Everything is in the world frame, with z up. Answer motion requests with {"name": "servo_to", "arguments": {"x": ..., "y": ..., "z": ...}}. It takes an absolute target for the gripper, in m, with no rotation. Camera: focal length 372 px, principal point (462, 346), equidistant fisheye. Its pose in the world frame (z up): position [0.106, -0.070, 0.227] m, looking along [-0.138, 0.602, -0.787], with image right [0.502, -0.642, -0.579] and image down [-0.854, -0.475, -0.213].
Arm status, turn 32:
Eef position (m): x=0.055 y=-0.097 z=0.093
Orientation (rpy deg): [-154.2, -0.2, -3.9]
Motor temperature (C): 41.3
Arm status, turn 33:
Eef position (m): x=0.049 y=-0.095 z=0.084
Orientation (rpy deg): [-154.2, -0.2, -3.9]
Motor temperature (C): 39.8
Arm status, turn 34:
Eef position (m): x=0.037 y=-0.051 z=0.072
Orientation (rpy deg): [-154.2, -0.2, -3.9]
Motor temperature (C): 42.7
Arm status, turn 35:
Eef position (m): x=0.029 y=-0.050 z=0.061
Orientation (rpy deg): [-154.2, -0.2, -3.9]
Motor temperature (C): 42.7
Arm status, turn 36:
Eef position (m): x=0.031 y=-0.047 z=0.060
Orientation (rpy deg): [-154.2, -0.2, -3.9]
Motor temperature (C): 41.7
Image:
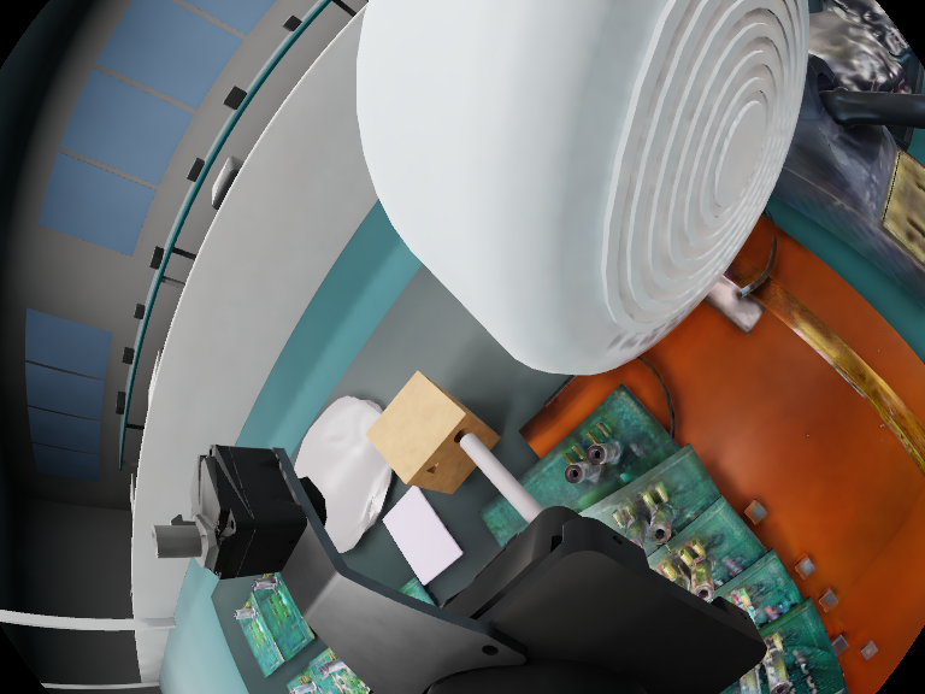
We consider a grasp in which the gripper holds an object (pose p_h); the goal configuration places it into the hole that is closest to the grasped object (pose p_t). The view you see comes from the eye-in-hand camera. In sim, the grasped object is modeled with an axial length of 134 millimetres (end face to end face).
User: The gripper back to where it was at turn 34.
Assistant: {"name": "servo_to", "arguments": {"x": 0.037, "y": -0.051, "z": 0.072}}

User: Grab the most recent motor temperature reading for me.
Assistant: 41.7 C
